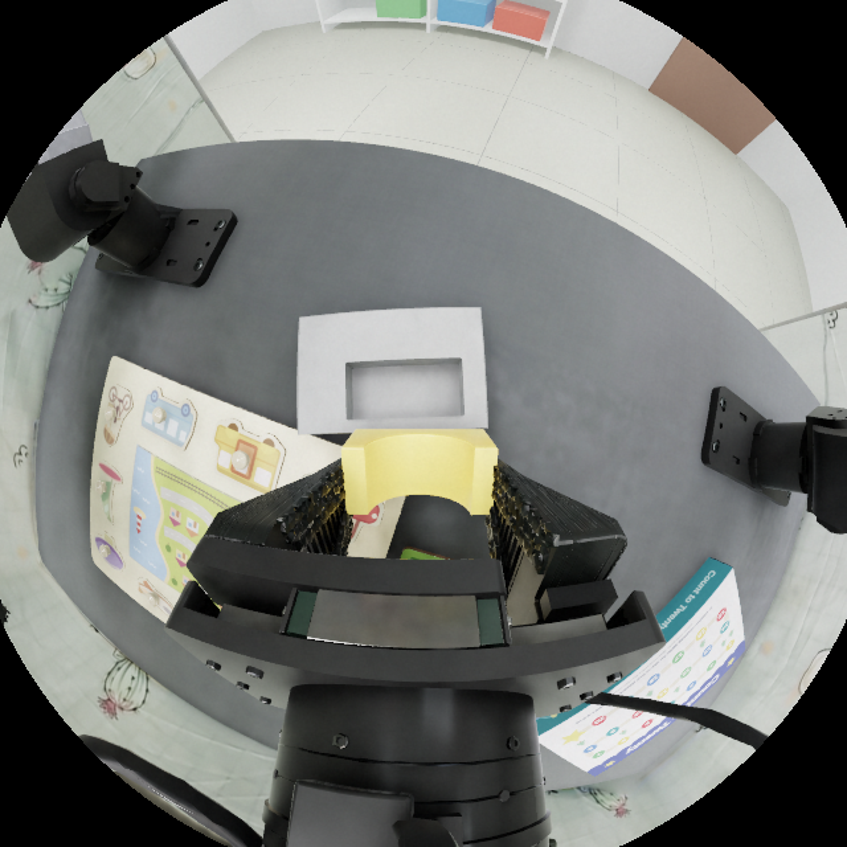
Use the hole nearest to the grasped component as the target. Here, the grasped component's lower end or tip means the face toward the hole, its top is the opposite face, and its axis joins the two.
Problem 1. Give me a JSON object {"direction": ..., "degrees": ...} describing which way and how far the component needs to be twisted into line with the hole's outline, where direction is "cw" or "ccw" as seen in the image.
{"direction": "ccw", "degrees": 2.1}
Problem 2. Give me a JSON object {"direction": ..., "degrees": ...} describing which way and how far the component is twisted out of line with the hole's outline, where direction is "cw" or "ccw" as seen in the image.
{"direction": "cw", "degrees": 2.1}
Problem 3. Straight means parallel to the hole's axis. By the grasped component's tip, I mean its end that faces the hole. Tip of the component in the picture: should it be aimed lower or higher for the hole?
lower
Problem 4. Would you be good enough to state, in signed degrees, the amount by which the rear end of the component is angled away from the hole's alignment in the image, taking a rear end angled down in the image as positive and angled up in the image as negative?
+14.6°
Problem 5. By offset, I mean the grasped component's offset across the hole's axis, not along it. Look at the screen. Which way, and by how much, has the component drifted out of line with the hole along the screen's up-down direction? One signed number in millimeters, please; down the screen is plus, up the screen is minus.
+33.6 mm
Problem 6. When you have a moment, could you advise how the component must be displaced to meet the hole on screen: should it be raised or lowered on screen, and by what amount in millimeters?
Raised, 33.6 mm
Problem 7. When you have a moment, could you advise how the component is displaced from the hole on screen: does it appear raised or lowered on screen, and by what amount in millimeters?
Lowered, 33.6 mm
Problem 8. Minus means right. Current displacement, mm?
-7.7 mm
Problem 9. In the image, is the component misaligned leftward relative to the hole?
No
